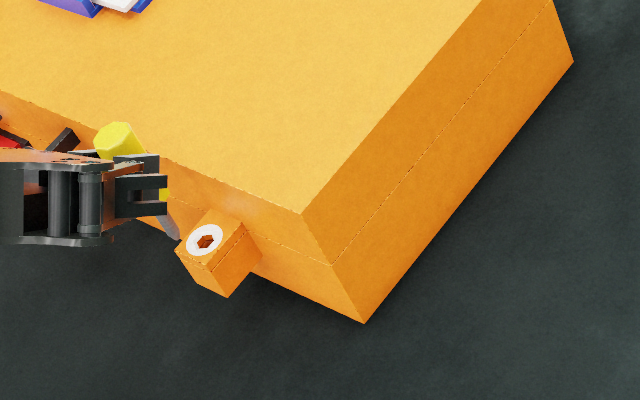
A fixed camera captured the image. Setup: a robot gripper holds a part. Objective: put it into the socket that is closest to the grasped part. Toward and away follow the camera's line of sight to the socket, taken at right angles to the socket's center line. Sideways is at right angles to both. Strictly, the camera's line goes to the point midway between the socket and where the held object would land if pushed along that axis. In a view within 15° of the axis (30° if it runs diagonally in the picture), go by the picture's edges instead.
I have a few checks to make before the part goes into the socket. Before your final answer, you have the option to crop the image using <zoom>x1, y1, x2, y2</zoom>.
<zoom>110, 200, 220, 310</zoom>
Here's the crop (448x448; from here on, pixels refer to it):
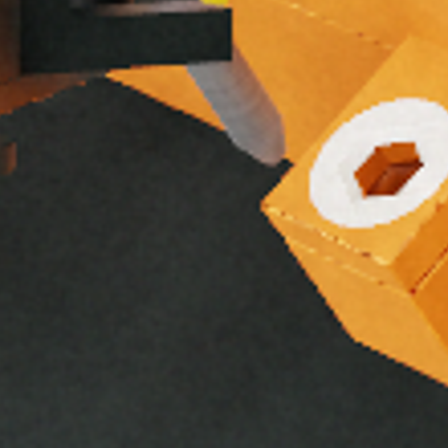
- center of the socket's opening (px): (383, 163)
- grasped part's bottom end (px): (276, 156)
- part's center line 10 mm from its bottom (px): (229, 85)
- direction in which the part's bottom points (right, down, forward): [0.35, 0.66, 0.66]
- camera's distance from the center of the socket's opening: 56.6 cm
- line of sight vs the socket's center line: 48°
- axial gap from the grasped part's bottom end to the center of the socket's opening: 7.1 mm
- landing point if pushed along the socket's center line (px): (308, 204)
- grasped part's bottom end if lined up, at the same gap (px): (351, 114)
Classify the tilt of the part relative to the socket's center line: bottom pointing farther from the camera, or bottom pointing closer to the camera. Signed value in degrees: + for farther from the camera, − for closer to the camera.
-1
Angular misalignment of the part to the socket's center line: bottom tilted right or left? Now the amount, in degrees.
1° left
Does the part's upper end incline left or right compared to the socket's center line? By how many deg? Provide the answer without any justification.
1° right
